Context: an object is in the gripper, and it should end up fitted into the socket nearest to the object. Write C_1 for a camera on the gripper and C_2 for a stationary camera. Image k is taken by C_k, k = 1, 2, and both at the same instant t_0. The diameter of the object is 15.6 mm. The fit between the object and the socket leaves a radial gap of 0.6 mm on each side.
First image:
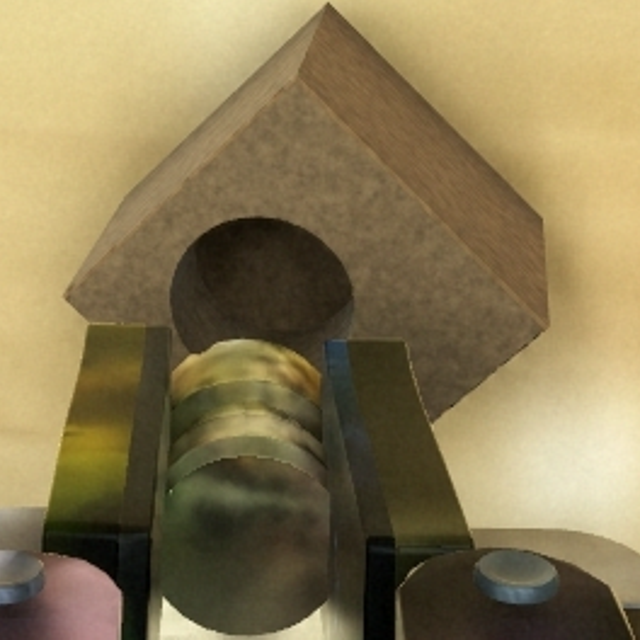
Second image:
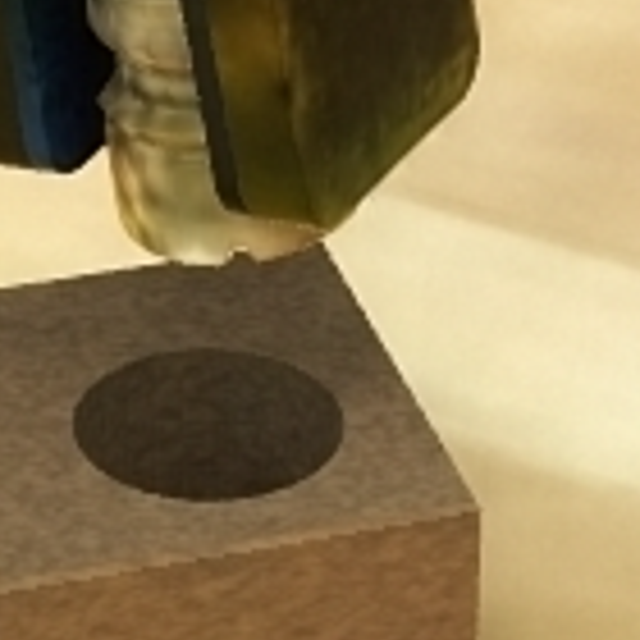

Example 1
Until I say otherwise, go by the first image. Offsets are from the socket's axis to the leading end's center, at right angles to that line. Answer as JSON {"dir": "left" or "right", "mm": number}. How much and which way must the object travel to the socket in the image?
{"dir": "left", "mm": 1.7}
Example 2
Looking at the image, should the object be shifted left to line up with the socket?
Yes
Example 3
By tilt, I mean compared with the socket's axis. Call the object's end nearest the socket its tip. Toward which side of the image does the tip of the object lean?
Left
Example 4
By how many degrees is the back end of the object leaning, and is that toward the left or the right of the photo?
8°, toward the right.
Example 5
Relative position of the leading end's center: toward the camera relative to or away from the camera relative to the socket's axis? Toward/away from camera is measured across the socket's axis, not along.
away
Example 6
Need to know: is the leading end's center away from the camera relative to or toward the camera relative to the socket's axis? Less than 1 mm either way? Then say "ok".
away
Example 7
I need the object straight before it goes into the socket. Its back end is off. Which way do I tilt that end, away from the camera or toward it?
Away from the camera.
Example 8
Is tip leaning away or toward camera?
away
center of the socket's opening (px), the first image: x=261, y=304
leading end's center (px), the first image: x=244, y=418
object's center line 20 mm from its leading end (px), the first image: x=249, y=536
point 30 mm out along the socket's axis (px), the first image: x=207, y=463
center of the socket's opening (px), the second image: x=208, y=423
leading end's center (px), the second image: x=246, y=214
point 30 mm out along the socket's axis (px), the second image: x=212, y=5
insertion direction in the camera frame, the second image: [-0.04, 0.84, 0.54]
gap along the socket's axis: 12.4 mm
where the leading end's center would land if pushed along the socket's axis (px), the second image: x=244, y=383
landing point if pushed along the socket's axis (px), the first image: x=264, y=356
